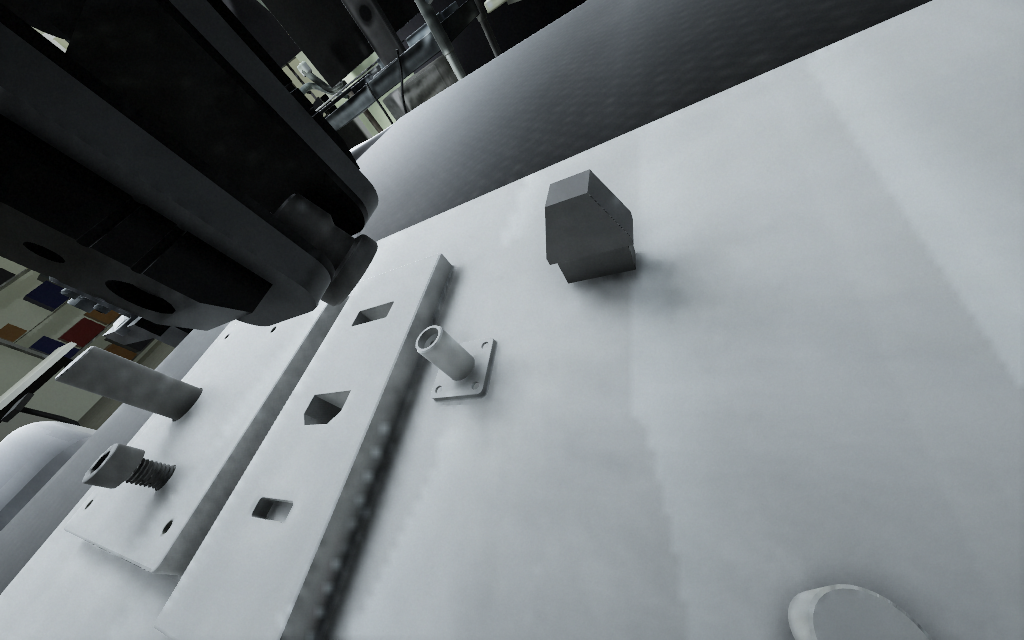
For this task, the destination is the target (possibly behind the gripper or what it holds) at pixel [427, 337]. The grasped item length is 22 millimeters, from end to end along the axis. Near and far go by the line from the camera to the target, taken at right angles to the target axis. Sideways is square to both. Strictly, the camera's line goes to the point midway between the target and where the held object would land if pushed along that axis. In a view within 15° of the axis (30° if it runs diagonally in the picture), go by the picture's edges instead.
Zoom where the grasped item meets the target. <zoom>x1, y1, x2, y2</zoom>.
<zoom>320, 190, 530, 400</zoom>
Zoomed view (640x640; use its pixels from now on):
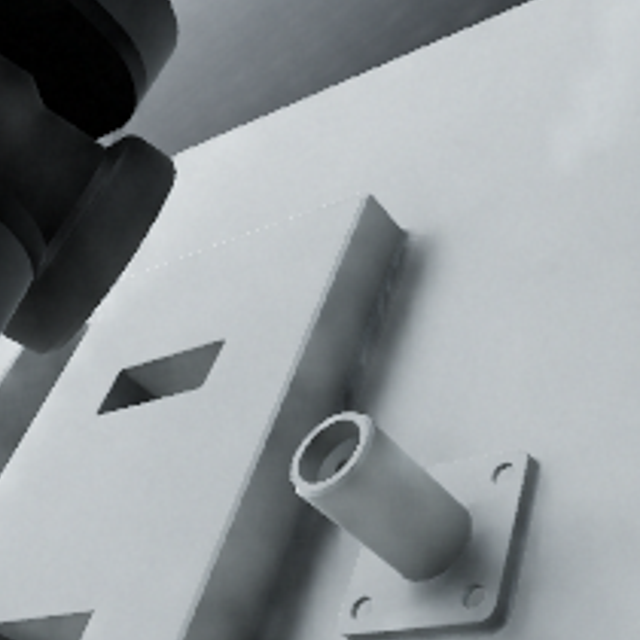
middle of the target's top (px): x=328, y=450
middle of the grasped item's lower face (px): x=113, y=259
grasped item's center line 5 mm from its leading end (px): x=35, y=212
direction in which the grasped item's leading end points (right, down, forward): [0.69, 0.49, 0.53]
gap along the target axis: 24 mm
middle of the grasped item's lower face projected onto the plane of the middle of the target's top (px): x=349, y=462
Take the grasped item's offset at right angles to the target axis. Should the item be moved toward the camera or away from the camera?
away from the camera
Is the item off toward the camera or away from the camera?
toward the camera
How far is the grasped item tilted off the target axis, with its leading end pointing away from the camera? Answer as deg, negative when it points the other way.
-11.6
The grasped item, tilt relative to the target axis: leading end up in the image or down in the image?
up
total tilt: 15.8 deg
